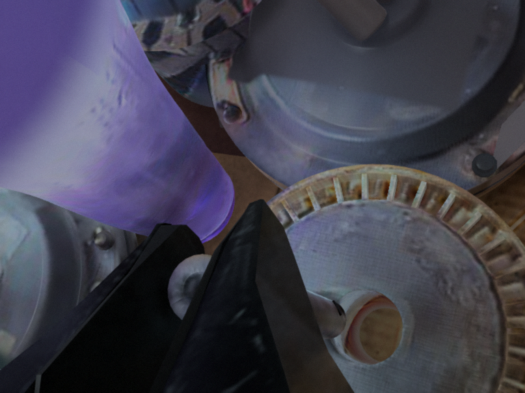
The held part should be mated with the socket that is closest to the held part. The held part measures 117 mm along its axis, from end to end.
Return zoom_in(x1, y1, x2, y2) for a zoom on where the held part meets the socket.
zoom_in(200, 143, 450, 393)
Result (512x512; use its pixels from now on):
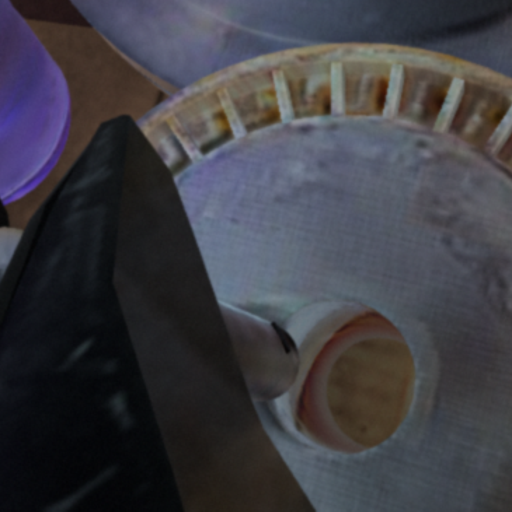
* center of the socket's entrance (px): (337, 375)
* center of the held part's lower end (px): (260, 360)
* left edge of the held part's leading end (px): (221, 361)
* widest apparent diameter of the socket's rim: 157 px
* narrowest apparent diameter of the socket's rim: 151 px
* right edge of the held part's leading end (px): (300, 360)
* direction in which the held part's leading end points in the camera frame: [0.29, 0.25, 0.92]
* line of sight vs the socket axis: 8°
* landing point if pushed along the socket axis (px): (269, 363)
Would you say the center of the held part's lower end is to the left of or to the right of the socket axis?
left
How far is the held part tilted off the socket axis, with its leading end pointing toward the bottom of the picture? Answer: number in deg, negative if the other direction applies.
-1
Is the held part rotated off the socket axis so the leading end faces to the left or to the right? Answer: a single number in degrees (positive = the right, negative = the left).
0
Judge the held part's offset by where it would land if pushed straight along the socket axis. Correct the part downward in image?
Yes
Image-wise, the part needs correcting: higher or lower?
Lower
